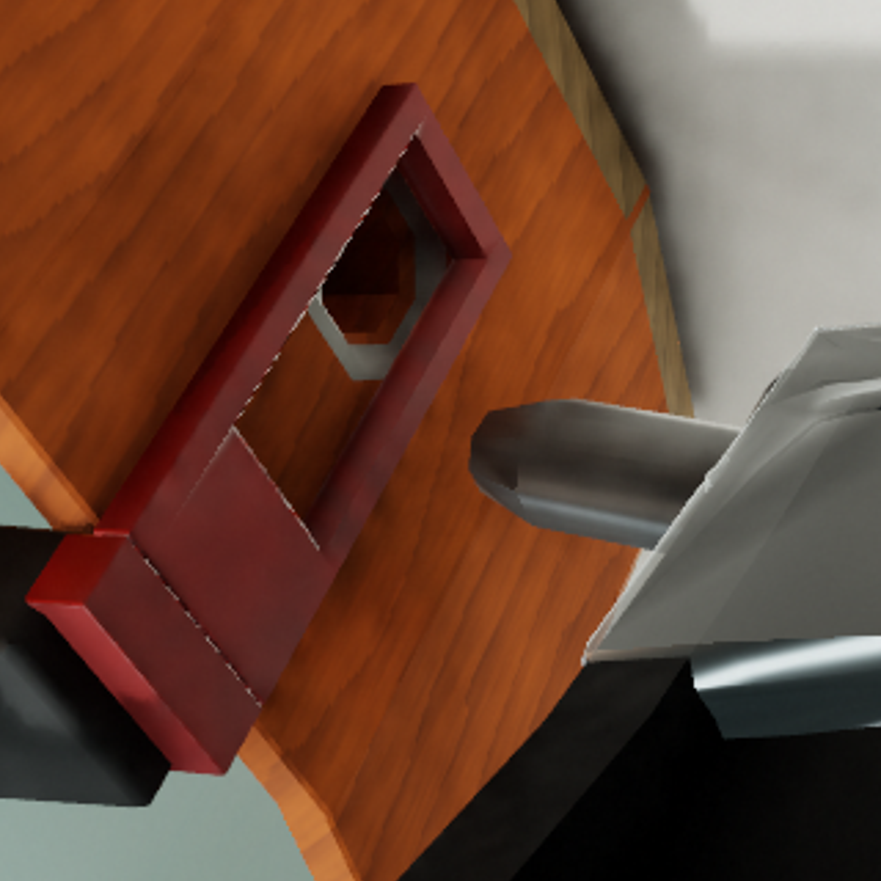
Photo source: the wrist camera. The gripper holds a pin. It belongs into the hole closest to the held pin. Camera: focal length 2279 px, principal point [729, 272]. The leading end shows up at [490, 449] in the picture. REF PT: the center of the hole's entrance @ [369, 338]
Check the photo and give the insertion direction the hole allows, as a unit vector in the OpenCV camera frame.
[-0.88, 0.03, 0.47]

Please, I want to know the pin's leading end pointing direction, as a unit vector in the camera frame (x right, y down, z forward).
[-0.87, -0.12, 0.48]

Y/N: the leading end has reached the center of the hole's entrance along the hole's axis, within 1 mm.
No

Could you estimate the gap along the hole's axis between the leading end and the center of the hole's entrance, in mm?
4.8 mm

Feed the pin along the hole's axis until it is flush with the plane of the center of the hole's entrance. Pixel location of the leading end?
[429, 449]

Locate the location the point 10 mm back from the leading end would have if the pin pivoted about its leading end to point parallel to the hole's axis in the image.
[622, 450]

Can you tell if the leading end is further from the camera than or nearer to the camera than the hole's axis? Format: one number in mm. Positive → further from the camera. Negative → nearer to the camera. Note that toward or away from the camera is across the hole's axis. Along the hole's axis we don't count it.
+6.5

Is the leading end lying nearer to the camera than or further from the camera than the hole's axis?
Further

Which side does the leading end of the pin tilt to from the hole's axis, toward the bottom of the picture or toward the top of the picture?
Up

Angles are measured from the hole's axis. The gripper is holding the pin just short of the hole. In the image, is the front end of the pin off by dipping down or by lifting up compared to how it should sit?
up
